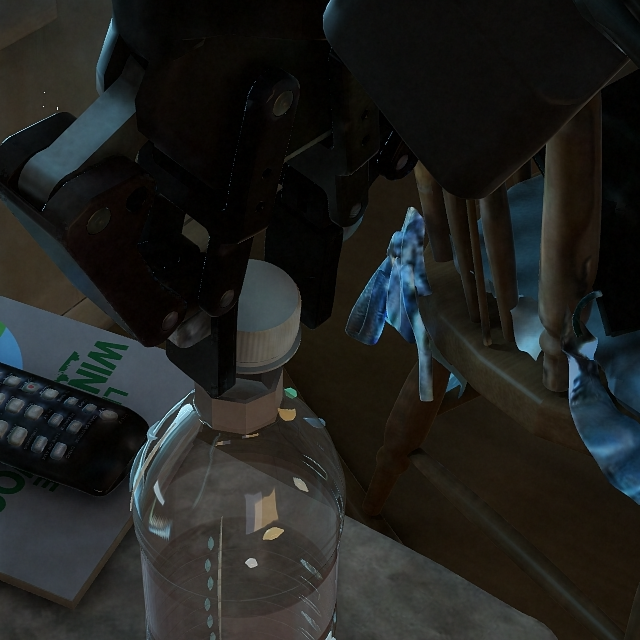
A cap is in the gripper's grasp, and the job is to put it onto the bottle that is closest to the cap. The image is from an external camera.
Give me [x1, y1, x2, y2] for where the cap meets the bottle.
[140, 210, 370, 440]
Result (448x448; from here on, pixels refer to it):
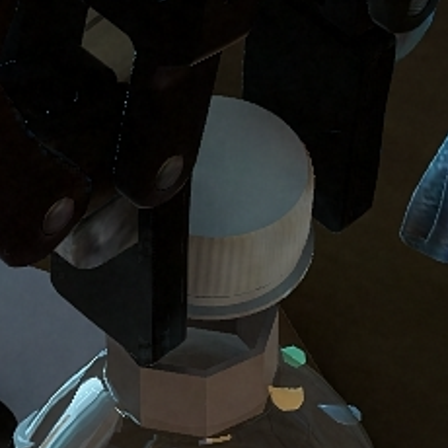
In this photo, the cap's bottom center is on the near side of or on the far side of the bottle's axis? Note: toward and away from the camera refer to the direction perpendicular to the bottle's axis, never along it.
Far side
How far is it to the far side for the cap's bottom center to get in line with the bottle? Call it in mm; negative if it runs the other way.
-11
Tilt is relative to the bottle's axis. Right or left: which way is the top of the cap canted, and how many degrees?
Right, 3 degrees
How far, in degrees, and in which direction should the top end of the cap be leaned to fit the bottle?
3° to the left
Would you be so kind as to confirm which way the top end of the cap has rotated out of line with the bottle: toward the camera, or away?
Toward
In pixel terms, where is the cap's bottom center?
[207, 238]
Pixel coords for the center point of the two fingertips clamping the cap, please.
[210, 251]
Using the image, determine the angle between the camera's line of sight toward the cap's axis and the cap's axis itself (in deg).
41
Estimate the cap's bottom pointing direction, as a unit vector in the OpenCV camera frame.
[-0.09, 0.66, 0.74]
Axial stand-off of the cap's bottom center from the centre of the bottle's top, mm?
5 mm
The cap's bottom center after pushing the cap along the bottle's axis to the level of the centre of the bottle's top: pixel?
[207, 264]
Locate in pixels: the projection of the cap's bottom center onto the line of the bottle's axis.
[192, 290]
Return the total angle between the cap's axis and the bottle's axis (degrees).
8
